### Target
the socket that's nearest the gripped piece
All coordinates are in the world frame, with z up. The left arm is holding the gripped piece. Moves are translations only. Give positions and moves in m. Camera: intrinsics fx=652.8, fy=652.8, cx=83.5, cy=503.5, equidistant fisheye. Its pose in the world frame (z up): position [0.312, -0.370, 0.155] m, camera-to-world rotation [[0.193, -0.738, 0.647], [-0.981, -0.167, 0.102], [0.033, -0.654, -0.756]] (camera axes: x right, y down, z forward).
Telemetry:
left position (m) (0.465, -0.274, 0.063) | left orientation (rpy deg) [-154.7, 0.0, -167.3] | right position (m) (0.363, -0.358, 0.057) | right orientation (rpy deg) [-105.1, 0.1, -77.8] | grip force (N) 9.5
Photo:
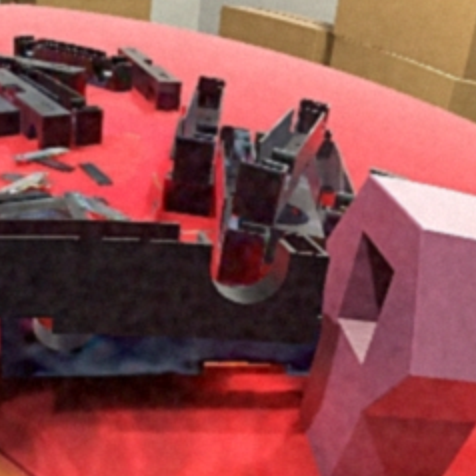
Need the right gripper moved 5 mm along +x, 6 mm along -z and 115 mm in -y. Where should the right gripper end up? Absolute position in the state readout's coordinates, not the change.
(0.368, -0.473, 0.051)
